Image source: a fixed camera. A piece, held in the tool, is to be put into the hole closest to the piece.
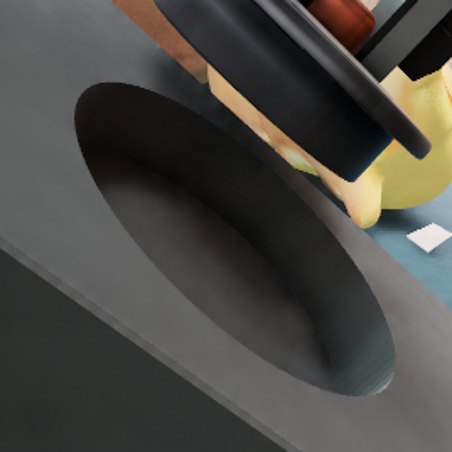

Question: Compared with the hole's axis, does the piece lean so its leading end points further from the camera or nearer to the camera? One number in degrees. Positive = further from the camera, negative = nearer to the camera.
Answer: -8.8

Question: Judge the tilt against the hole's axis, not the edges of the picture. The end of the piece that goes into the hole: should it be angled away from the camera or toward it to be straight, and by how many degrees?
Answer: Away from the camera, 8.8°

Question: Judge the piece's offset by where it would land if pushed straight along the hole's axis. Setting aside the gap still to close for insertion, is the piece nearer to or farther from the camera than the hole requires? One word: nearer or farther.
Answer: farther

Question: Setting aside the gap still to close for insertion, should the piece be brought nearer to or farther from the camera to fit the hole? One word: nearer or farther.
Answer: nearer

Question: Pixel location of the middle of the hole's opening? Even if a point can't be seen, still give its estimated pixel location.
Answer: [255, 235]

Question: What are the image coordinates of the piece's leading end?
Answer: [258, 93]

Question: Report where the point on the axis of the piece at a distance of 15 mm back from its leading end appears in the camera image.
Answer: [311, 33]

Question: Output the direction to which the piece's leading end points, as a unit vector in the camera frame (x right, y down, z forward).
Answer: [-0.69, 0.70, 0.18]

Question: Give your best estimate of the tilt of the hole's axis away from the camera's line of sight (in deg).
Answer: 69.0

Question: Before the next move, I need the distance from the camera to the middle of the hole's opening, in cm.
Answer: 13.6 cm

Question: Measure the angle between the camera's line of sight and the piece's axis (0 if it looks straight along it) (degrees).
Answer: 85.0

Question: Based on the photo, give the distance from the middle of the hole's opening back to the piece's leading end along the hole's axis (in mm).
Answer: 9

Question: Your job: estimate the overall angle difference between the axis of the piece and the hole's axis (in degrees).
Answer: 9.1
